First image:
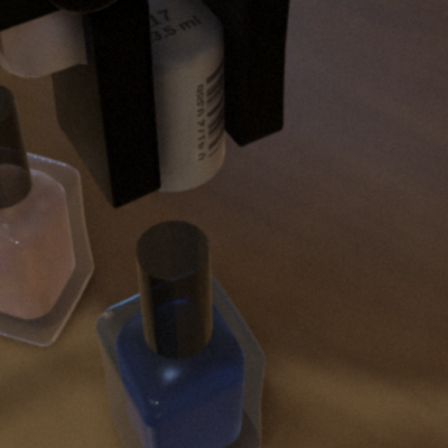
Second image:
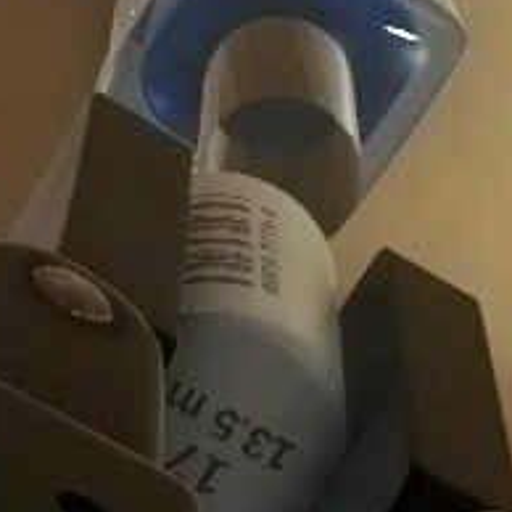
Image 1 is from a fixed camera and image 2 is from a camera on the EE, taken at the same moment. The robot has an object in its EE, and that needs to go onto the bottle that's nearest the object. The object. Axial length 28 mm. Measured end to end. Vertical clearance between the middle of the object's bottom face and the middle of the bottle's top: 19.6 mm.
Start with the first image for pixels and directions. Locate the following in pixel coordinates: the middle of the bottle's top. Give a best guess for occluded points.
(172, 249)
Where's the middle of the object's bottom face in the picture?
(172, 152)
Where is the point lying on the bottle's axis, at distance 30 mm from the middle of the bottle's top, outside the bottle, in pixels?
(165, 129)
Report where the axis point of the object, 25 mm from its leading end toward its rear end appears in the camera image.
(166, 38)
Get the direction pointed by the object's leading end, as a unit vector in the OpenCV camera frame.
[-0.01, 0.73, 0.68]
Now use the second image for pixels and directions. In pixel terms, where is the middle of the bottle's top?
(279, 175)
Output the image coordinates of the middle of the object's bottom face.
(215, 285)
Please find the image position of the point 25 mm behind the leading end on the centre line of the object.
(211, 425)
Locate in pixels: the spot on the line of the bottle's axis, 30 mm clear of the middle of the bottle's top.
(280, 315)
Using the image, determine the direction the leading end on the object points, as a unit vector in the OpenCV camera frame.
[0.03, -0.25, 0.97]
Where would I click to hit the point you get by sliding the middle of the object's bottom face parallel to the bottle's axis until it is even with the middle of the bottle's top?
(221, 197)
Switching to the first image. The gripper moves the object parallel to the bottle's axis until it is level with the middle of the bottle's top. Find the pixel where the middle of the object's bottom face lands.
(177, 227)
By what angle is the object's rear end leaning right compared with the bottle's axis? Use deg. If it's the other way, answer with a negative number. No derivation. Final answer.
0
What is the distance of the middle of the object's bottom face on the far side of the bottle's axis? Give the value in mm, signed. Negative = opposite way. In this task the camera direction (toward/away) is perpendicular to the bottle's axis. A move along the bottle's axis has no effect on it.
+4.9
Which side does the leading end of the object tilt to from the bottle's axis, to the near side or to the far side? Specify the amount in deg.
far side, 1 deg
